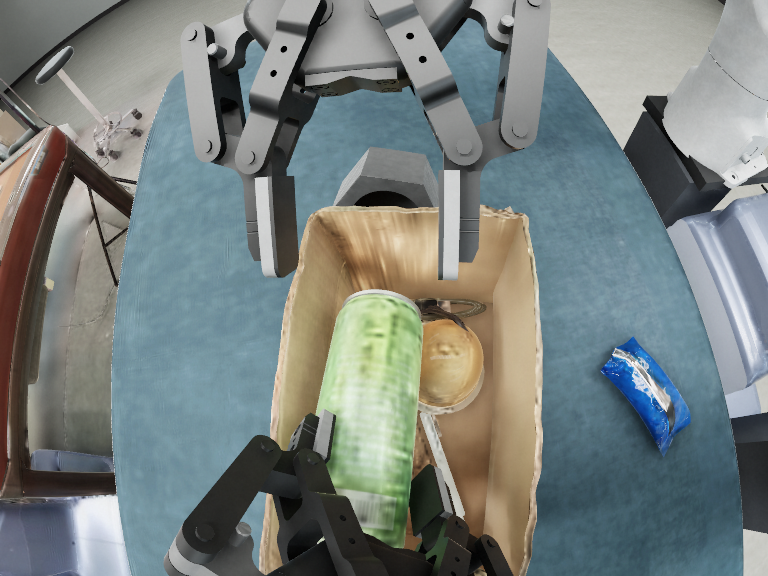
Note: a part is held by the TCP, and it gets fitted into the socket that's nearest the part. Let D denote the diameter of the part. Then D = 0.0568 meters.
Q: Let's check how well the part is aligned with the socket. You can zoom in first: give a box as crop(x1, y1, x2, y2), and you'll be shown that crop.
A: crop(120, 80, 590, 550)
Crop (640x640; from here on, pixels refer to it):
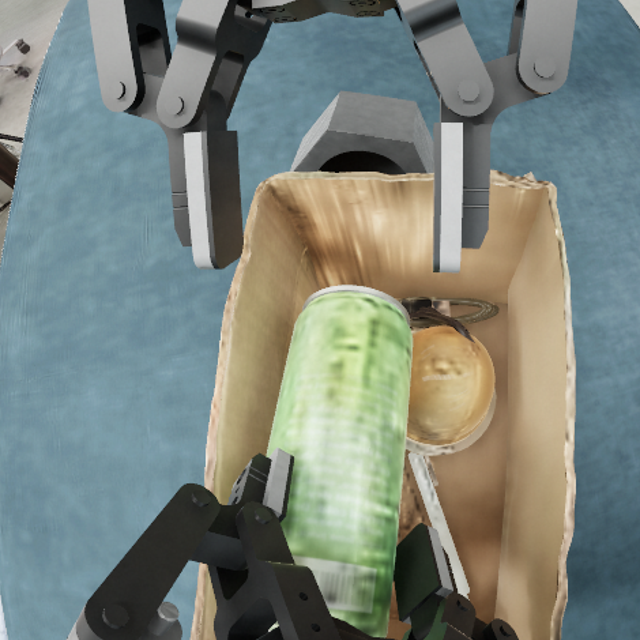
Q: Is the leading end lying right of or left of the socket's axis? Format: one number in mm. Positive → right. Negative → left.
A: 9
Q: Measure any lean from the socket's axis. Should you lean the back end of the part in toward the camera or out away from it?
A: toward
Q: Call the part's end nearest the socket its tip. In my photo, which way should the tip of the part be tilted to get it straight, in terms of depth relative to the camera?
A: Away from the camera
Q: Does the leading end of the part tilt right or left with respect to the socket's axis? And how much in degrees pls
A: Left, 1°
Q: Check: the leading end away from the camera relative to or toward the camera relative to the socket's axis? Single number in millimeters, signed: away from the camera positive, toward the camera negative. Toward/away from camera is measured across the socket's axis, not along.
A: 4
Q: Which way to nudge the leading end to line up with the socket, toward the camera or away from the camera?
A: Toward
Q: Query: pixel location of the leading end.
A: (355, 319)
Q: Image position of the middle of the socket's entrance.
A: (362, 192)
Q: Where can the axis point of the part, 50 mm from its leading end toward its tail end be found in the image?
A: (342, 413)
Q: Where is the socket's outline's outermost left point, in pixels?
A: (314, 183)
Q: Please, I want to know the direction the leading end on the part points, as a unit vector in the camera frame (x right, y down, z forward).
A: [0.11, -0.77, 0.62]
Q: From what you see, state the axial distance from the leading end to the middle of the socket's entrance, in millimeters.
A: 92 mm
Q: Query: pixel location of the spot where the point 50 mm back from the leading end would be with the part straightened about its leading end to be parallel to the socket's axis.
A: (340, 410)
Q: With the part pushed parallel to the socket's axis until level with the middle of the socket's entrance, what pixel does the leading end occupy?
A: (375, 199)
